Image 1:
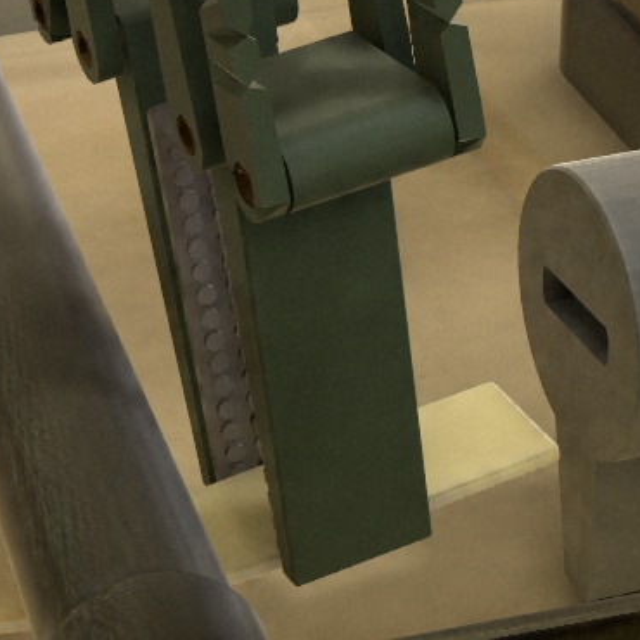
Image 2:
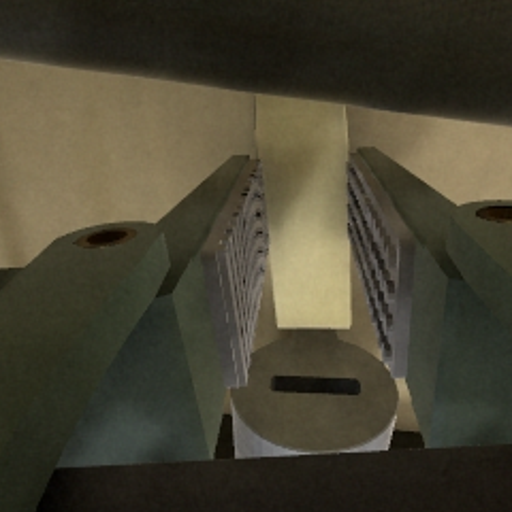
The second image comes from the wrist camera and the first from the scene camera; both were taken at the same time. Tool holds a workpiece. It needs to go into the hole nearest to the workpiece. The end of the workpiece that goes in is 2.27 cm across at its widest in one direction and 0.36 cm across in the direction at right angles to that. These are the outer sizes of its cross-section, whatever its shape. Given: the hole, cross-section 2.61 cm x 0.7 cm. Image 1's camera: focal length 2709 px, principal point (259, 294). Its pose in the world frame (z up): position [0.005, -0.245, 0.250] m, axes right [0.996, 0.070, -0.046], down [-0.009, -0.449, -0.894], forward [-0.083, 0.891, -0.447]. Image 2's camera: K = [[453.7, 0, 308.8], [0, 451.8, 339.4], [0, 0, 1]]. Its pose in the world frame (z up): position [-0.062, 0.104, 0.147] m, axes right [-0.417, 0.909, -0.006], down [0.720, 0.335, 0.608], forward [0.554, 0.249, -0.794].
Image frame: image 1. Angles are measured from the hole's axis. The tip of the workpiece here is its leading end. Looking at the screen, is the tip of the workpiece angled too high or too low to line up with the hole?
Too high
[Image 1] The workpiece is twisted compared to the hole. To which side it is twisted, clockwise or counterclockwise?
Clockwise
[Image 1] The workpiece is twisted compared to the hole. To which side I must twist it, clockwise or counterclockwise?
Counterclockwise
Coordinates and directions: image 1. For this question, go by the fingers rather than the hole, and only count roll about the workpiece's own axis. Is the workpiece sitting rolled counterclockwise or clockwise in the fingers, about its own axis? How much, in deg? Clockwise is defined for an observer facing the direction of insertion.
5° clockwise
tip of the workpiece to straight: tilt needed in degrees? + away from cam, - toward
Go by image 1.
-3°
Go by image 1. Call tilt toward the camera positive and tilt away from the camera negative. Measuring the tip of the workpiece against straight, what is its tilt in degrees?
-3°
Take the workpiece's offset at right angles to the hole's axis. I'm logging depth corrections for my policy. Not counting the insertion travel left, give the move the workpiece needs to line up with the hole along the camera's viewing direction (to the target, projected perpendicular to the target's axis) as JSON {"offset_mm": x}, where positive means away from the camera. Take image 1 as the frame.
{"offset_mm": -7.8}
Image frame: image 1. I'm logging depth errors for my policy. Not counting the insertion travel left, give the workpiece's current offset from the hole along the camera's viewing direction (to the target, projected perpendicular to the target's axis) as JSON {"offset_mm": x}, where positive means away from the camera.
{"offset_mm": 7.8}
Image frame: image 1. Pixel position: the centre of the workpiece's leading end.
(527, 419)
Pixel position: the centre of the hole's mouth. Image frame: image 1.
(574, 315)
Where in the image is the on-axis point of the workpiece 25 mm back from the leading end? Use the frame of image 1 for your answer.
(389, 470)
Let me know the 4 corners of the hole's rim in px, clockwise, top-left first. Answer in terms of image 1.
(542, 262), (608, 330), (607, 370), (542, 300)
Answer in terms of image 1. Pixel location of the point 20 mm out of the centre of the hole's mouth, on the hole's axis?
(457, 337)
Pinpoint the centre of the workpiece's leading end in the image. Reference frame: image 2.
(314, 327)
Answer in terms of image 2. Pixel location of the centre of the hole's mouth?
(315, 385)
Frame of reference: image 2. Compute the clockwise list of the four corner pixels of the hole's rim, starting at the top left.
(271, 374), (359, 378), (361, 395), (269, 391)
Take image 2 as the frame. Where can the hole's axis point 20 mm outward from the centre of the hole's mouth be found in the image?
(320, 329)
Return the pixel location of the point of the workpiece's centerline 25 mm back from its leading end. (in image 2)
(309, 249)
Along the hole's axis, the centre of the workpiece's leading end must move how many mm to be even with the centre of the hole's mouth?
8.5 mm
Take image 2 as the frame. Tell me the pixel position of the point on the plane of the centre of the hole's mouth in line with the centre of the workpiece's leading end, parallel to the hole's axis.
(312, 348)
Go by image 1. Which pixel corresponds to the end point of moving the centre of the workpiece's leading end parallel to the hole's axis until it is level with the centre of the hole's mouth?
(575, 409)
